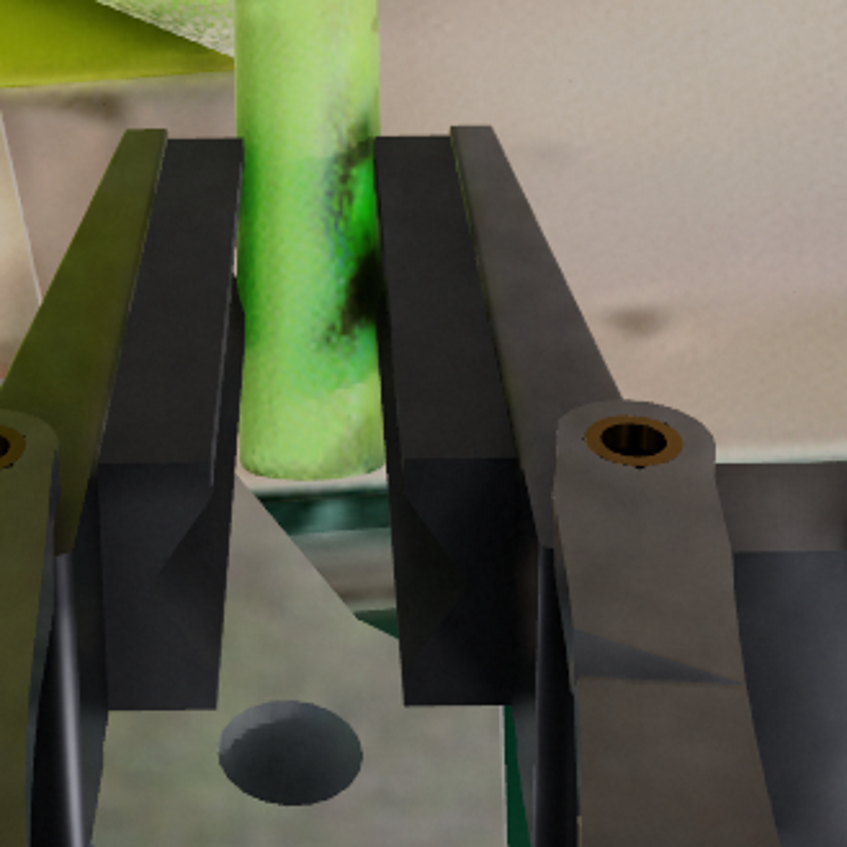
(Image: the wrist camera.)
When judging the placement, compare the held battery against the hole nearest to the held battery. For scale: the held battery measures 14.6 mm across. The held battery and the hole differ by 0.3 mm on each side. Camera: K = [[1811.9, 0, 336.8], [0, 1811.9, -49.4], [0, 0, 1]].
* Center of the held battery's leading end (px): (313, 467)
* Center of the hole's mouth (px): (290, 751)
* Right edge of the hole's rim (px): (363, 756)
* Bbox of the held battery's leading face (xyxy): [239, 453, 387, 482]
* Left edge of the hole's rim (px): (217, 745)
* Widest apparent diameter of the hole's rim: 144 px
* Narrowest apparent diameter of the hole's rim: 104 px
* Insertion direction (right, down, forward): [-0.07, 0.95, 0.30]
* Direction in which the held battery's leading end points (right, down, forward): [0.02, 1.00, -0.09]
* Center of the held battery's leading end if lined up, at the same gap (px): (310, 468)
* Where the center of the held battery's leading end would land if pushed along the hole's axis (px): (292, 749)
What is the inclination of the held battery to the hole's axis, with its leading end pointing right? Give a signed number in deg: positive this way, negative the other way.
+5.2
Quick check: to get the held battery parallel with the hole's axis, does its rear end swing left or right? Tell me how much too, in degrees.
Right, 5.2 deg
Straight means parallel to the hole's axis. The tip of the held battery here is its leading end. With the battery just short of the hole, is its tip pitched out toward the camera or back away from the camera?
Out toward the camera
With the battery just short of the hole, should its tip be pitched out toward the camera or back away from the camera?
Back away from the camera
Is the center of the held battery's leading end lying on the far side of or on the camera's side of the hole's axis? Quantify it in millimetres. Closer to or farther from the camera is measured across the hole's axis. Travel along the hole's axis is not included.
Far side, 0.2 mm
